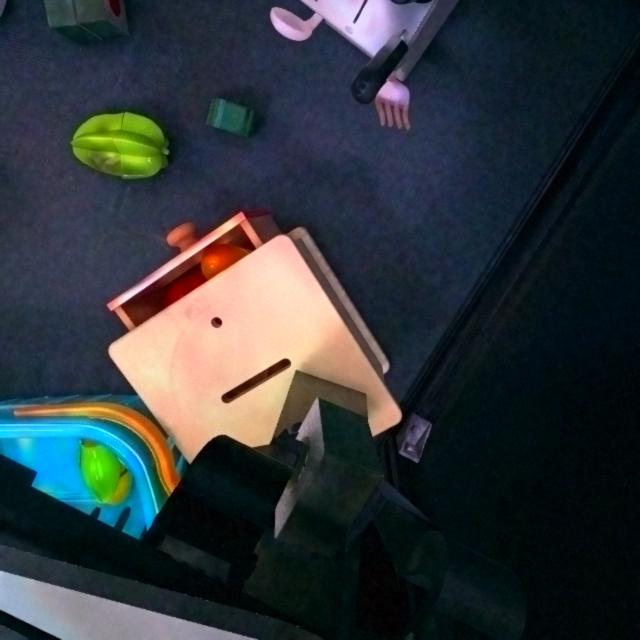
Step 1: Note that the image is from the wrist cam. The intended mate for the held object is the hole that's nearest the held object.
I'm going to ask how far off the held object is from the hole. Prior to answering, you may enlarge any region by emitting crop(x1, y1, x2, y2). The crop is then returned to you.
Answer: crop(150, 370, 390, 610)
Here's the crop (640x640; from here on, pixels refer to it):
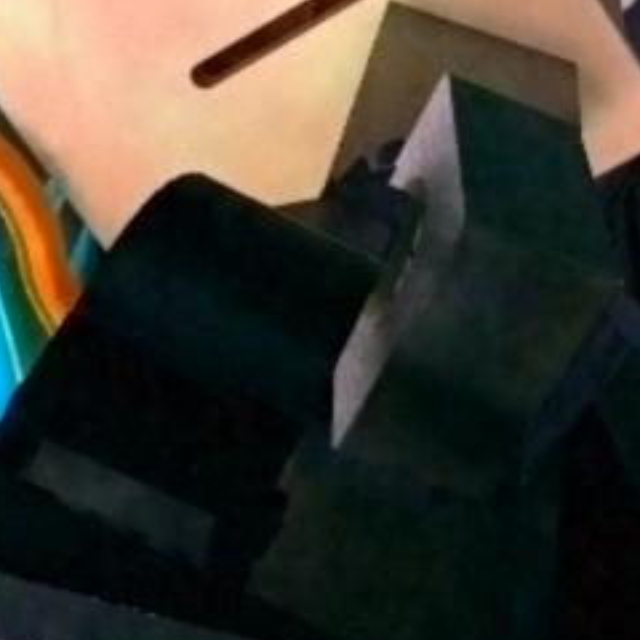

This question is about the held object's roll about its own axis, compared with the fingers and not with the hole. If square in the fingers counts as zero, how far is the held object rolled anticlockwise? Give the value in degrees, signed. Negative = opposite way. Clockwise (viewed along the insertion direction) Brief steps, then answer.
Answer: Across its leading end, its midline runs from (334, 352) to (472, 401)
Square in the fingers, that would run from (336, 343) to (472, 411)
So it's rolled about 10° anticlockwise
Answer: 10

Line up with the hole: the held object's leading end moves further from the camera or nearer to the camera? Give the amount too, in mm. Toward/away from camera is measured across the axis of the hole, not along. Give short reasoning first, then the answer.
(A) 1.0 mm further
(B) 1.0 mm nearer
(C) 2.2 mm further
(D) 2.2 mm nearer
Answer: Leading end at (404, 377), hole at (393, 399)
Gap along the axis ≈ 5.5 mm
Pushed straight in, it lands at (392, 409)
Its miss has a component of 10.0 px nearer to the camera
Scale that way ≈ 4.57 px/mm
Offset = 10.0 / 4.57 = 2.2 mm
Answer: C

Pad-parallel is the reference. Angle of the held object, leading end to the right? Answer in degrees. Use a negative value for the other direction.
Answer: 0

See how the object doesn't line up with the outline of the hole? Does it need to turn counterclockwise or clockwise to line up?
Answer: clockwise

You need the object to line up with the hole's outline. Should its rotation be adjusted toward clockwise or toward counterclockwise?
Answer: It should be adjusted toward clockwise.

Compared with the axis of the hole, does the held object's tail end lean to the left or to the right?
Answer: Right

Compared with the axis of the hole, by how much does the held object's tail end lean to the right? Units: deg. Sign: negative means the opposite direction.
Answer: 8
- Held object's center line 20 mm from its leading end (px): (469, 267)
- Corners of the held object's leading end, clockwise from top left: (337, 267), (463, 313), (483, 508), (331, 457)
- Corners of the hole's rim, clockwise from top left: (336, 295), (478, 343), (463, 526), (288, 468)
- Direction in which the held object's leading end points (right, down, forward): [-0.45, 0.85, 0.28]
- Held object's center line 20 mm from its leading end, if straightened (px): (449, 256)
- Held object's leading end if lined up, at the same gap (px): (405, 367)
